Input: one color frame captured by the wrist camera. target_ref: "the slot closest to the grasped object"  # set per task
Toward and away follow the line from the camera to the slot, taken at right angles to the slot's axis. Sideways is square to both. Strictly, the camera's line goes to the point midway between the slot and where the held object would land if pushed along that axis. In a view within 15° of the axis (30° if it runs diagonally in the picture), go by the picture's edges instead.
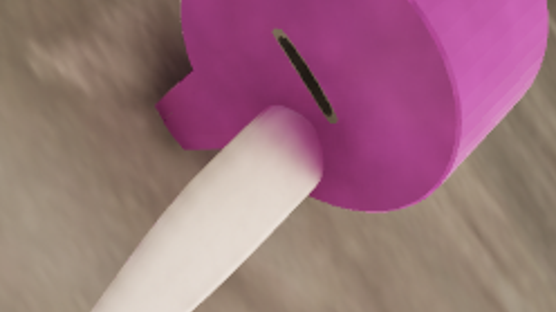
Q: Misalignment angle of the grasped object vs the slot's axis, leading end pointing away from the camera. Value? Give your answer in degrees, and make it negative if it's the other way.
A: +1
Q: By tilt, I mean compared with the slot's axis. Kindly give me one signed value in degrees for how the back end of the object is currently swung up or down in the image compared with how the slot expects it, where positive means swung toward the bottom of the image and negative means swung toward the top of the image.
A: +4°
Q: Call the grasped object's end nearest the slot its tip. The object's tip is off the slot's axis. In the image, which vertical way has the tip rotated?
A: Up
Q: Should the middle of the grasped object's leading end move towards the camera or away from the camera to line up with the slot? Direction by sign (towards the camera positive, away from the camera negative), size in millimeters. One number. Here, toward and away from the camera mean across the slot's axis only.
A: -0.2
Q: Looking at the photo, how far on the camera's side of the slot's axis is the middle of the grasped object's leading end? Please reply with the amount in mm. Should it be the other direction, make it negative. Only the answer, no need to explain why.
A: +0.2
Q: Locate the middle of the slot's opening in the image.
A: [307, 76]
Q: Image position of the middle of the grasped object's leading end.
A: [310, 125]
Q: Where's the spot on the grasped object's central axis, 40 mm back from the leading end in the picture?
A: [177, 269]
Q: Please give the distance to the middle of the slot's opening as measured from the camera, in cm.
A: 19.3 cm
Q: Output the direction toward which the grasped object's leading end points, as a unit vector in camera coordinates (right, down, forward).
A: [0.60, -0.61, 0.52]
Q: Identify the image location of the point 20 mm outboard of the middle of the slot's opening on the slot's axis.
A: [239, 134]
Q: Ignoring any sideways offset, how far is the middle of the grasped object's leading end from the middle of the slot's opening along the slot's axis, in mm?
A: 7.3 mm
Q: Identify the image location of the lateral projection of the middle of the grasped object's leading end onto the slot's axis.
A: [283, 96]
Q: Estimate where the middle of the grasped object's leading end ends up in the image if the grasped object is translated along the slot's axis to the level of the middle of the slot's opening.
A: [333, 104]
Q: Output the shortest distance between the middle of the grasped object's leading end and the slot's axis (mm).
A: 7.1 mm
